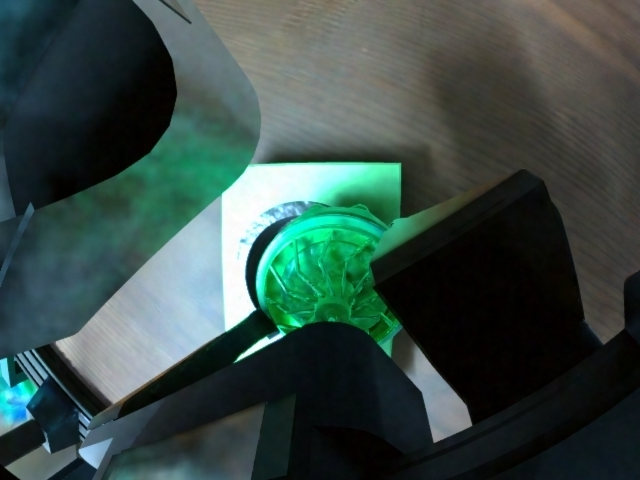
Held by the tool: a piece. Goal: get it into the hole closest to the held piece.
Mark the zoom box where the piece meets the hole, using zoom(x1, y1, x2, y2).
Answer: zoom(200, 70, 580, 450)
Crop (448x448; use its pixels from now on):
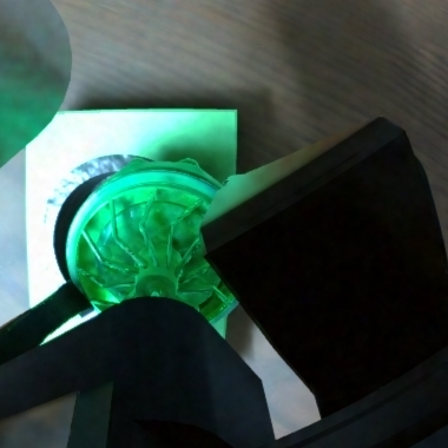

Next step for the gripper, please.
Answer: Tilt the piece's tail end 7° left and 15° up in the image, pivoting on its leading end. Shift the piece 16.2 mm left and 7.9 mm down in the image. Then guide it straight in.

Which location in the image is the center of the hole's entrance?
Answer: (120, 247)

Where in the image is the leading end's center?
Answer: (163, 230)

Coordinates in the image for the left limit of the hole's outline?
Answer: (53, 242)

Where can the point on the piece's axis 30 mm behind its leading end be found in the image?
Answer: (156, 281)

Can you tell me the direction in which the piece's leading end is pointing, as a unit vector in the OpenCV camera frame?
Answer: [0.11, -0.35, 0.93]

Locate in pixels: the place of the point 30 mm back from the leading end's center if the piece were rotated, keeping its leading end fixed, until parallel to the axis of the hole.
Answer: (140, 252)

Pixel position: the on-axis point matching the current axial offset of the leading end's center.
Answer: (114, 251)

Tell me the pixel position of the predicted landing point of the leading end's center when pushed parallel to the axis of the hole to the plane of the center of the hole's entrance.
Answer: (167, 226)
